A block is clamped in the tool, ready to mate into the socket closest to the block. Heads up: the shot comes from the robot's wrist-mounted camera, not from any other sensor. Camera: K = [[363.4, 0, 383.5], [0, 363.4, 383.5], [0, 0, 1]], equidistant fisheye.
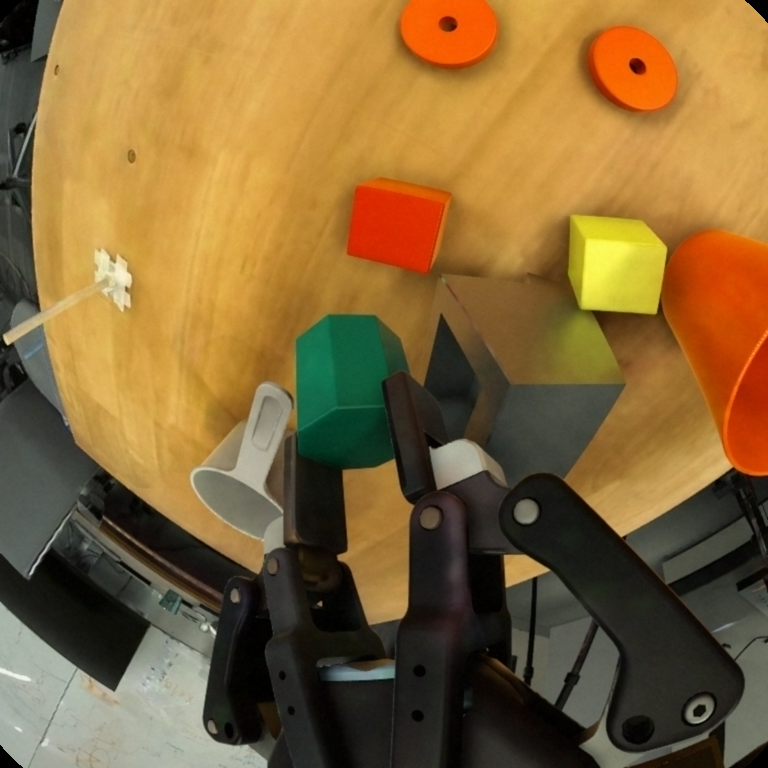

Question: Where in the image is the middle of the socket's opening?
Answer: (444, 393)

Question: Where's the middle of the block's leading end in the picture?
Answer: (406, 392)

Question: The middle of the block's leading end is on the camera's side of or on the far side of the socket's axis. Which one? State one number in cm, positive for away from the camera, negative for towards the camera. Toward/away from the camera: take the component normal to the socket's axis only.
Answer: 0.20

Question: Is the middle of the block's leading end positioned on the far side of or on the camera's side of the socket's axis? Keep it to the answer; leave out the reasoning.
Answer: Far side

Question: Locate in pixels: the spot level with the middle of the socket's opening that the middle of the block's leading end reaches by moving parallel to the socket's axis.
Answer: (442, 391)

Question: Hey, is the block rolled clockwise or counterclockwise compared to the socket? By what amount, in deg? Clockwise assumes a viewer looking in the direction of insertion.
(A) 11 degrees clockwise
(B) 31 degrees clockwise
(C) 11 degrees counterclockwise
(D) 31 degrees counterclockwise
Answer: A

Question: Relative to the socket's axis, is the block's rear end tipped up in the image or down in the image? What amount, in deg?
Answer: 1 degree down

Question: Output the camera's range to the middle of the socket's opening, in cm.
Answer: 12.7 cm

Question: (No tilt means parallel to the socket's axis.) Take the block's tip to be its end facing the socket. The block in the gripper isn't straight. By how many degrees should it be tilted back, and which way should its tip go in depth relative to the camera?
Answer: 3°, tip toward the camera

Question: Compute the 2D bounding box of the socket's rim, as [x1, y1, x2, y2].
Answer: [420, 311, 482, 477]

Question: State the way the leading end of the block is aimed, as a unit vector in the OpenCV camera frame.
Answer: [0.97, -0.02, 0.24]

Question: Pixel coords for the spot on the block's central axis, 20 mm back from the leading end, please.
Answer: (348, 393)
